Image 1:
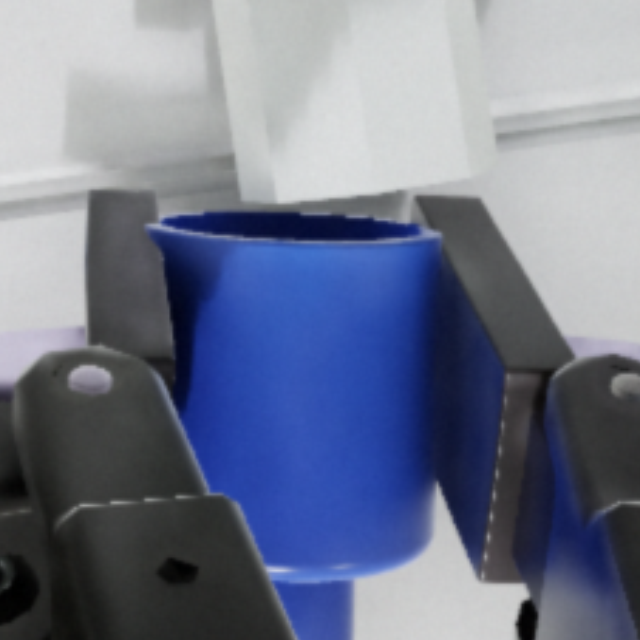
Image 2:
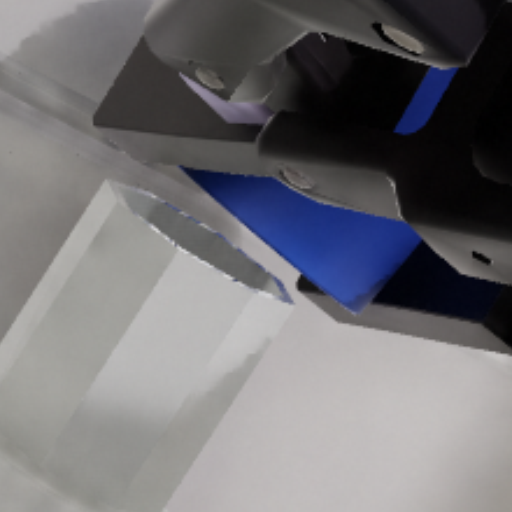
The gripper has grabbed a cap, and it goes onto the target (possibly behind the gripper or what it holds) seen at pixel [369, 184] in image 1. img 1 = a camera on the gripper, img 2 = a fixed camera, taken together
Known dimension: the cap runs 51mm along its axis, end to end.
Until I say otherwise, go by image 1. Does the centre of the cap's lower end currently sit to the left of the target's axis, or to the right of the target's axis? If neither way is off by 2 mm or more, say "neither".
Left
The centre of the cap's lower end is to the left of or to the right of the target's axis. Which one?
Left
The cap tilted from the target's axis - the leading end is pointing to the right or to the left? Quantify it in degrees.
10° right
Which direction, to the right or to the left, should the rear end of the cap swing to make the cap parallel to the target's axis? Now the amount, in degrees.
10° right
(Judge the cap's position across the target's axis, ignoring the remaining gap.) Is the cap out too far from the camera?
Yes
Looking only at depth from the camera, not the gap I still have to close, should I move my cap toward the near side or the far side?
Toward the near side.
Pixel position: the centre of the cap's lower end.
[291, 225]
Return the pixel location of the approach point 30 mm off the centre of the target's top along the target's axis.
[415, 492]
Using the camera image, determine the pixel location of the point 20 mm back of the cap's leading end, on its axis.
[287, 426]
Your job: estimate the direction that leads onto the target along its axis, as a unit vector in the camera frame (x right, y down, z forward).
[-0.14, -0.99, 0.05]
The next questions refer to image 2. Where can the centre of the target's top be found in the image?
[200, 241]
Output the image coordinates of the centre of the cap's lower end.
[254, 229]
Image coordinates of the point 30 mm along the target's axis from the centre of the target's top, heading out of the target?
[348, 12]
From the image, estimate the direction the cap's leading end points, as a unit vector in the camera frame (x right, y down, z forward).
[-0.65, 0.76, 0.02]
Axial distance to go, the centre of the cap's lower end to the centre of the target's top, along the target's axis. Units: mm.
3 mm
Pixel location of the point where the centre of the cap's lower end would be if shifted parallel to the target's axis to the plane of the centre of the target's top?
[239, 253]
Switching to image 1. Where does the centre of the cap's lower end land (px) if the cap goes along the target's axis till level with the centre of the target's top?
[286, 192]
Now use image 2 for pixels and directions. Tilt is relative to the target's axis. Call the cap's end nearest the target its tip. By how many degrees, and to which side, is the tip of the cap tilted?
7° to the left
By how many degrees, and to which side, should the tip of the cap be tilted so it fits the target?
7° to the right
